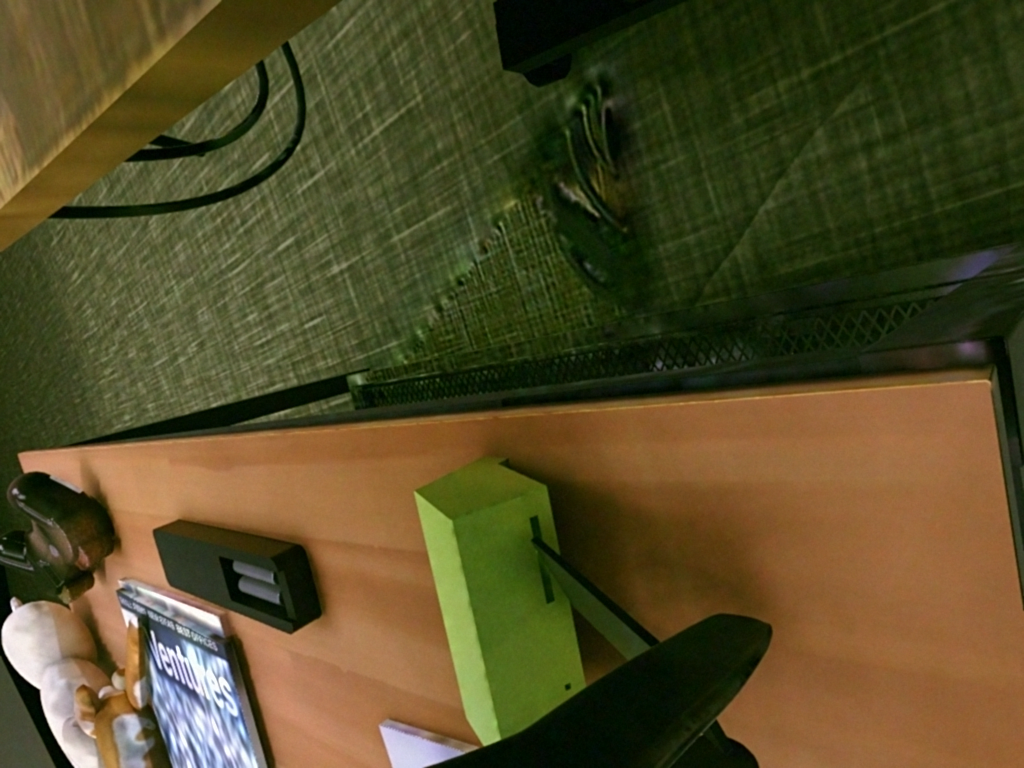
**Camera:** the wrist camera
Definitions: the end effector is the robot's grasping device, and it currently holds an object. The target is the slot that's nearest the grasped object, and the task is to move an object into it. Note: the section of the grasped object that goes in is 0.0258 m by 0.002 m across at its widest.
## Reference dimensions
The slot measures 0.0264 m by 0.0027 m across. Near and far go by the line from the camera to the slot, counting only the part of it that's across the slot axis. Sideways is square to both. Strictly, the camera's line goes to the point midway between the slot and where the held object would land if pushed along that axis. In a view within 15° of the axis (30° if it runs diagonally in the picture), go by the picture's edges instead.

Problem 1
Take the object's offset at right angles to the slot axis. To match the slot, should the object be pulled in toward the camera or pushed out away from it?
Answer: Pulled in
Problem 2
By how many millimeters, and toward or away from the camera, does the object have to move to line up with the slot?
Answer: 3.3 mm toward the camera.
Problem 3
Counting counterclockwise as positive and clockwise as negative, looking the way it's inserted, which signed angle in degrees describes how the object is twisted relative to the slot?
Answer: 21°
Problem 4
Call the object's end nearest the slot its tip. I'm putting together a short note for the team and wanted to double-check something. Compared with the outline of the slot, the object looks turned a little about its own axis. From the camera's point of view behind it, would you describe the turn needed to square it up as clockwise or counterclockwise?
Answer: Clockwise
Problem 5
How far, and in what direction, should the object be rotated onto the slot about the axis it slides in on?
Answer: 21 degrees clockwise
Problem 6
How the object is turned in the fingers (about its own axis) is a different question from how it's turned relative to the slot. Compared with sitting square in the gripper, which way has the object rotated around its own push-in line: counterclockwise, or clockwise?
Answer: It has rotated counterclockwise, by 7 degrees.
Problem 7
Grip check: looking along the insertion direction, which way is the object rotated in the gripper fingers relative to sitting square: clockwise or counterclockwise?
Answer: Counterclockwise
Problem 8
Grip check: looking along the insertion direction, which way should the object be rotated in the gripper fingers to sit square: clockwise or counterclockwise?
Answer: Clockwise
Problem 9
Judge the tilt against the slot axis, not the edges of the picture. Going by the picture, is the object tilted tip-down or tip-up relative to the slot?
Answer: tip-up
